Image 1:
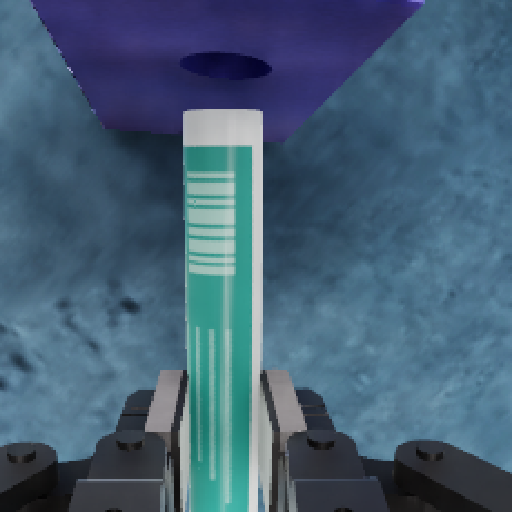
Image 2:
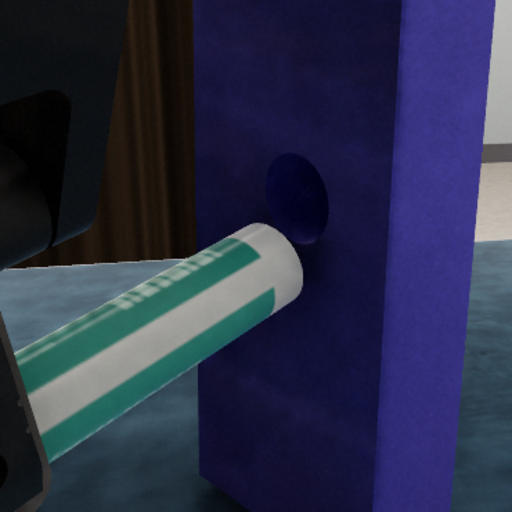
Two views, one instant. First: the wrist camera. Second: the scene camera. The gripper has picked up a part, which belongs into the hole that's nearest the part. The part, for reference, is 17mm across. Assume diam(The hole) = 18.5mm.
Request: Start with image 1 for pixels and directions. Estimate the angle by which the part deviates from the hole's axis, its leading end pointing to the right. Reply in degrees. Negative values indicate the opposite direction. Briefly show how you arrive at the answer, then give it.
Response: Leading end at (222, 111)
50 mm back along its center line: (223, 337)
If it were straight, that would be at (204, 344)
The difference has a component of 19.6 px to the right
At about 4.57 px/mm, that's 19.6 / 4.57 = 4.3 mm
Its rear end leans asin(4.3 / 50) = 5° that way, so its leading end points to the left
=> -5
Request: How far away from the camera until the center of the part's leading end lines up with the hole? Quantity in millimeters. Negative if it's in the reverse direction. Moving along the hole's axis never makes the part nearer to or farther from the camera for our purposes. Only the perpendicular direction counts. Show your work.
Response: Image 1: leading end at (222, 111), hole at (225, 66)
Image 2: leading end at (271, 262), hole at (295, 198)
Let g be the gap along the axis, d the offset away from image 1's camera, and s the offset to the right in image 1
s ≈ 0.1 mm
In image 1 it looks 9.7 mm out along the axis: 0.96 g + 0.28 d = 9.7
In image 2 it looks 10.7 mm across the axis (down is positive): 0.93 d + 0.37 s = 10.7
Solving: g = 6.8 mm, d = 11.5 mm
=> -11.5
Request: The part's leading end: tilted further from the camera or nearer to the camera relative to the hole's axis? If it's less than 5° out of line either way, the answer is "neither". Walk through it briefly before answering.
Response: If it were straight, the part would be seen about 77° from end-on
It's seen about 86° from end-on
Its rear end leans 86 - 77 = 9° further from the camera, so its leading end points nearer to the camera
=> Nearer
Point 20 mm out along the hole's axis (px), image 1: (217, 164)
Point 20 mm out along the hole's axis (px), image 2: (212, 221)
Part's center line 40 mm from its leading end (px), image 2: (96, 367)
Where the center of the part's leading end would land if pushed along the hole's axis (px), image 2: (297, 253)
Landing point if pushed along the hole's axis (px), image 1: (224, 81)
